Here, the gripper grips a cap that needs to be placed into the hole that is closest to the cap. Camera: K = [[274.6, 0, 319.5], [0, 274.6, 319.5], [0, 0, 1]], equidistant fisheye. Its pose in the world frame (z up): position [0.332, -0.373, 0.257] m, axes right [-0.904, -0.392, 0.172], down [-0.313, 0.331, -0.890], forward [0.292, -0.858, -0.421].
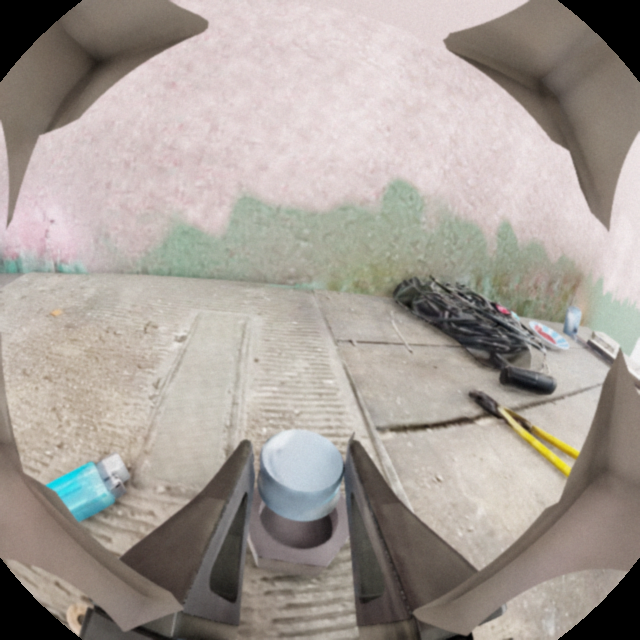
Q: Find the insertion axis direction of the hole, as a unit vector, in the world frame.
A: [0.00, 0.00, -1.00]

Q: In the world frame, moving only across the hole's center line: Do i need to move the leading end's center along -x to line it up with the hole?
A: yes
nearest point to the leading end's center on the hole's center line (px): [304, 496]
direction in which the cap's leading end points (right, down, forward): [-0.19, 0.90, 0.40]

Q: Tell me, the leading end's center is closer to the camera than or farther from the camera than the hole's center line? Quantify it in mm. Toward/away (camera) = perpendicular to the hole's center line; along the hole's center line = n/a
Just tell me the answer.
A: farther, 4.2 mm

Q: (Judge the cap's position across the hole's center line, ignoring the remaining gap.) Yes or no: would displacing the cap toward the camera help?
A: Yes

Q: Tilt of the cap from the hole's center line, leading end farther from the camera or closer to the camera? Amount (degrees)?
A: closer, 1°
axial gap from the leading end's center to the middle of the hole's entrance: 19.4 mm
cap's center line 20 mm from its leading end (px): [306, 458]
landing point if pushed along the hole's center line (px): [293, 505]

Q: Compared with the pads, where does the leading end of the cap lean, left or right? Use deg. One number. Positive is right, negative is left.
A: -8
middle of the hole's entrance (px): [299, 514]
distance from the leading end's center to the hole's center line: 5.5 mm
